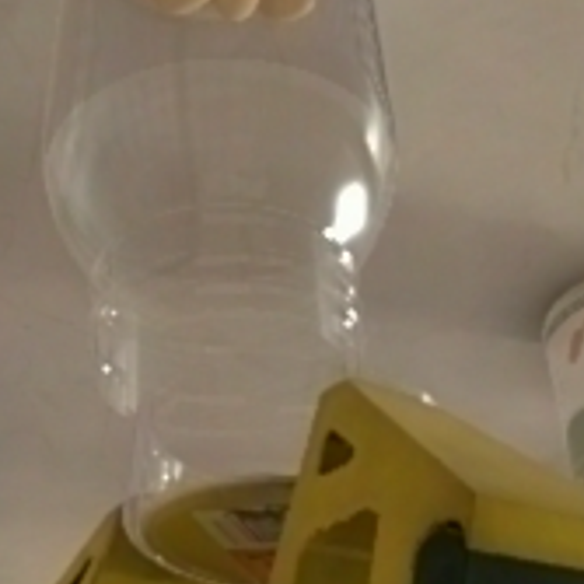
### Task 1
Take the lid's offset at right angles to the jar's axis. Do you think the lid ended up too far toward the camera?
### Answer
No
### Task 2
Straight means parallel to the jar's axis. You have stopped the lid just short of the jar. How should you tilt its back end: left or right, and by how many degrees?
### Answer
Right, 7°
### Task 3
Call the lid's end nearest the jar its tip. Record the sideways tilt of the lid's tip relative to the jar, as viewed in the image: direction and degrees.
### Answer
Right, 7°
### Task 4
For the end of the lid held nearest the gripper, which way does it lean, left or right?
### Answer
left
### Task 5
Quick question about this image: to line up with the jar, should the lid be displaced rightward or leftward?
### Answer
It should be displaced leftward.
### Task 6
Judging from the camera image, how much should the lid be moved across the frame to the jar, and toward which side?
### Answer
8 mm toward the left
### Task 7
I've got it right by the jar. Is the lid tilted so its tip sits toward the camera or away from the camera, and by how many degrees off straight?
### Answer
Tip away from the camera, 2°
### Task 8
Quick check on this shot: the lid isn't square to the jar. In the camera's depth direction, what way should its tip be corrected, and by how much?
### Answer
Toward the camera, 2°
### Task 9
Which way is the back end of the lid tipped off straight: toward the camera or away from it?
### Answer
The back end is tipped toward the camera.
